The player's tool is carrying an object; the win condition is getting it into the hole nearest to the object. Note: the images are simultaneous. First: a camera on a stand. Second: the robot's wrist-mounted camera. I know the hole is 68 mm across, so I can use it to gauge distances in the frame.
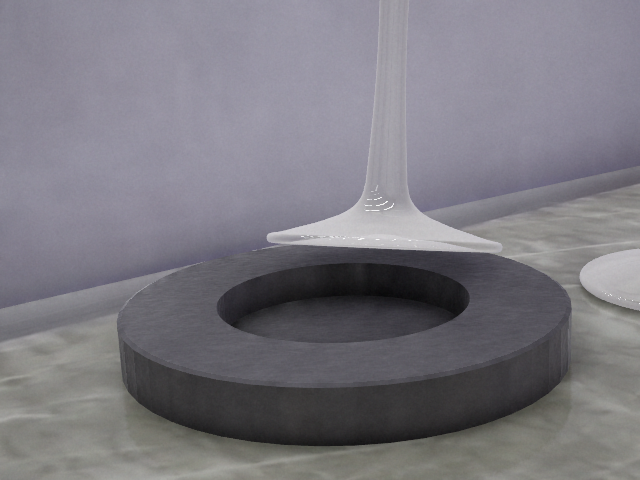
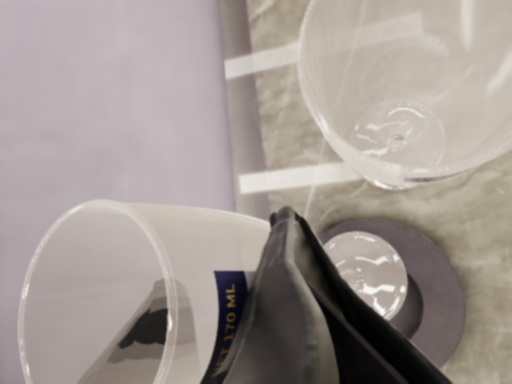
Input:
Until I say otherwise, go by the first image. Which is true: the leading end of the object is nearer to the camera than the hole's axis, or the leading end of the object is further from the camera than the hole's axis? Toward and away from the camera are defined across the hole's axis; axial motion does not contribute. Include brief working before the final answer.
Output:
The first image: leading end at [383, 247], hole at [342, 298]
The second image: leading end at [357, 278], hole at [372, 303]
Let g be the gap along the axis, d the offset away from the first image's camera, and s the offset to the right in the first image
s ≈ 11.8 mm
In the first image it looks 13.9 mm out along the axis: 0.95 g + 0.31 d - 0.01 s = 13.9
In the second image it looks -11.6 mm across the axis (right is positive): -0.9 d + 0.43 s = -11.6
Solving: g = 8.7 mm, d = 18.5 mm
Answer: further

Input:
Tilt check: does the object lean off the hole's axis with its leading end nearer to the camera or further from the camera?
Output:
nearer

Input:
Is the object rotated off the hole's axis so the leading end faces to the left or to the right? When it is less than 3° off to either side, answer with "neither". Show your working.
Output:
Leading end at [383, 247]
50 mm back along its center line: [391, 71]
If it were straight, that would be at [378, 70]
The difference has a component of 14.9 px to the right
At about 3.61 px/mm, that's 14.9 / 3.61 = 4.1 mm
Its back end leans asin(4.1 / 50) = 5° that way, so its leading end points to the left
Answer: left

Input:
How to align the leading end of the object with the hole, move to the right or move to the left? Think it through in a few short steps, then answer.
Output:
Leading end at [383, 247], hole at [342, 298]
Gap along the axis ≈ 8.7 mm
Pushed straight in, it lands at [384, 277]
Its miss has a component of 42.6 px to the right
Scale that way ≈ 3.61 px/mm
Offset = 42.6 / 3.61 = 11.8 mm
Answer: left
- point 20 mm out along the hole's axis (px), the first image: [339, 227]
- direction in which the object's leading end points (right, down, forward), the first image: [-0.05, 1.00, 0.01]
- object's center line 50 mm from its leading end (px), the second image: [336, 281]
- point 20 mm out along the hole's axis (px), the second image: [371, 313]
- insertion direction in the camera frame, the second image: [0.33, -0.04, 0.94]
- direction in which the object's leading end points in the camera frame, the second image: [0.49, 0.17, 0.86]
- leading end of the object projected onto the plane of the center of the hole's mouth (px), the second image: [358, 275]

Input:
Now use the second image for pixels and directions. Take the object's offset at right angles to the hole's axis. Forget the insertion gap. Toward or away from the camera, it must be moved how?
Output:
Away from the camera

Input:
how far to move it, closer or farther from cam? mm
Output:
farther, 17.7 mm
